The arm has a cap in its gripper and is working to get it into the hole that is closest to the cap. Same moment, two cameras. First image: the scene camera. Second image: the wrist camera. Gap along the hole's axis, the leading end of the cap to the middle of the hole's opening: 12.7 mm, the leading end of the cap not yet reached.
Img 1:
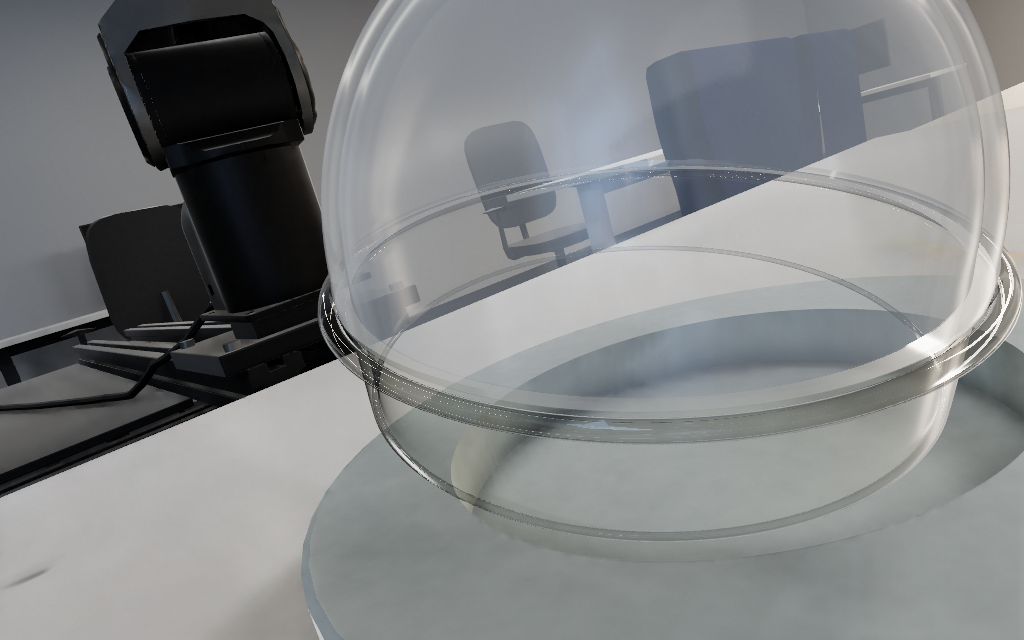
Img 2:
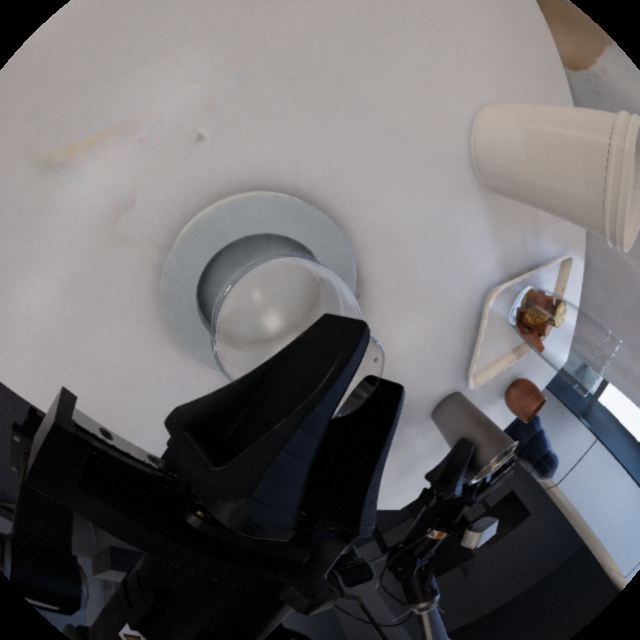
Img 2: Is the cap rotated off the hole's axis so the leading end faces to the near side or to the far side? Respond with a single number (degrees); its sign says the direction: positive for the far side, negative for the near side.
5
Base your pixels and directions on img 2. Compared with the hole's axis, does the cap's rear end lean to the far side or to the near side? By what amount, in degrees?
near side, 5 degrees
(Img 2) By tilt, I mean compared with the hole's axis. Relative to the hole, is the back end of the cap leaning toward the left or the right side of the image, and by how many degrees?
Toward the right side, 16 degrees
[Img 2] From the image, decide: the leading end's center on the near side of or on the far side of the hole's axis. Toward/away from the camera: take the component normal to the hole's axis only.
far side
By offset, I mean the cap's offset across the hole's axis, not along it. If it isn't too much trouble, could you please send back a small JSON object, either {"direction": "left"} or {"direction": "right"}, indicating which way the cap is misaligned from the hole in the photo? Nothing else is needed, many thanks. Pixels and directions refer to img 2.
{"direction": "right"}
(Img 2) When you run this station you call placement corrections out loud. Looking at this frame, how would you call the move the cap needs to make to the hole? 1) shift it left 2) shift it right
1
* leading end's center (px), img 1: [634, 343]
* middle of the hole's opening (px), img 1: [704, 394]
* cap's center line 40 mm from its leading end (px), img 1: [628, 62]
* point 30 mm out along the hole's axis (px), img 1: [664, 214]
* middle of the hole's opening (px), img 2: [263, 298]
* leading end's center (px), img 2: [274, 320]
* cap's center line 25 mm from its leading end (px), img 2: [293, 335]
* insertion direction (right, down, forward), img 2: [-0.33, -0.51, 0.79]
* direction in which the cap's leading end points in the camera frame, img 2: [-0.55, -0.32, 0.77]
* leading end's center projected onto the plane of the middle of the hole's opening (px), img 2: [270, 310]
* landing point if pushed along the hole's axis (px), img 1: [653, 419]
